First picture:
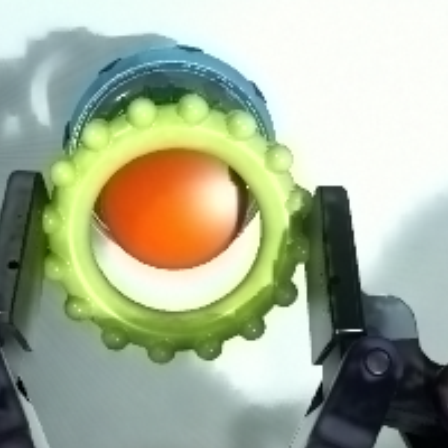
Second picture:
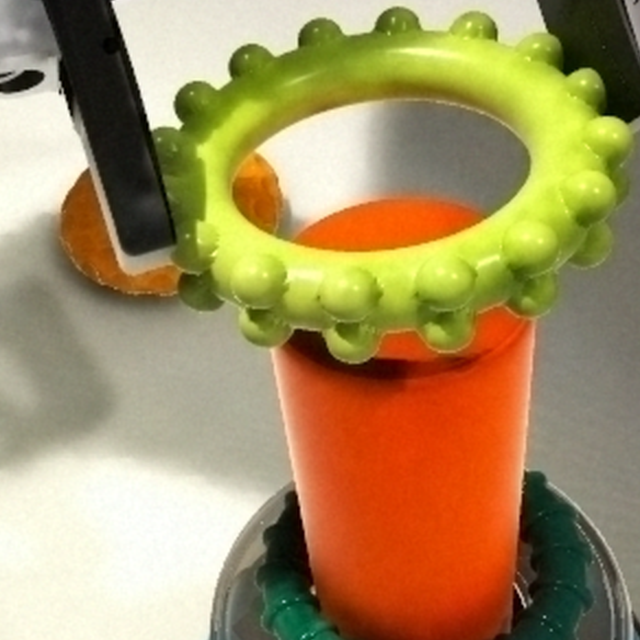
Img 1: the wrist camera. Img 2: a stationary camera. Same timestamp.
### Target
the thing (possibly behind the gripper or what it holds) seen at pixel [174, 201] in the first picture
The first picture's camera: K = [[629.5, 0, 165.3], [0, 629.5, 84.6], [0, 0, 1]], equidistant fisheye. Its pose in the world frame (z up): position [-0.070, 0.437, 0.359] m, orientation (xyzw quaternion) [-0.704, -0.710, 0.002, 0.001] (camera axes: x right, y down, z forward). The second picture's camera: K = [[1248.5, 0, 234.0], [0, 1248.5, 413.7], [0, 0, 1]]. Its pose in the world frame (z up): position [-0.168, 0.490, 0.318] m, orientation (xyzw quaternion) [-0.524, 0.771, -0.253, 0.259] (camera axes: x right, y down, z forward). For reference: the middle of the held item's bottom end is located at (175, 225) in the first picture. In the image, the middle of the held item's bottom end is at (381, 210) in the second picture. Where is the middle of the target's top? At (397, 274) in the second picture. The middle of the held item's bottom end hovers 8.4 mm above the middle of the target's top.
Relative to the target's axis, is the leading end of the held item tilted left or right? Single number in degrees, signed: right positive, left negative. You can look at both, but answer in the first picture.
0.0
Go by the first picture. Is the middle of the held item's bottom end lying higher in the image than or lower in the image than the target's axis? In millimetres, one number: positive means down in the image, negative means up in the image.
5
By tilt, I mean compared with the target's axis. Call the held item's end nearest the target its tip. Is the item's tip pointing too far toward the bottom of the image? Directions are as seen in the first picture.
No
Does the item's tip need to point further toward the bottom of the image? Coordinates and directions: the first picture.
Yes
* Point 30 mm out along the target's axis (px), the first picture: (176, 225)
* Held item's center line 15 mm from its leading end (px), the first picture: (176, 242)
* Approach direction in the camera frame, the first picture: [0.00, 0.00, 1.00]
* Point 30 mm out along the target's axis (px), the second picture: (388, 101)
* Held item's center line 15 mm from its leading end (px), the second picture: (374, 122)
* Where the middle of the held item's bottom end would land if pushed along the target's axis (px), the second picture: (383, 254)
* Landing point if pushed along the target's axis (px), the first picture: (175, 218)
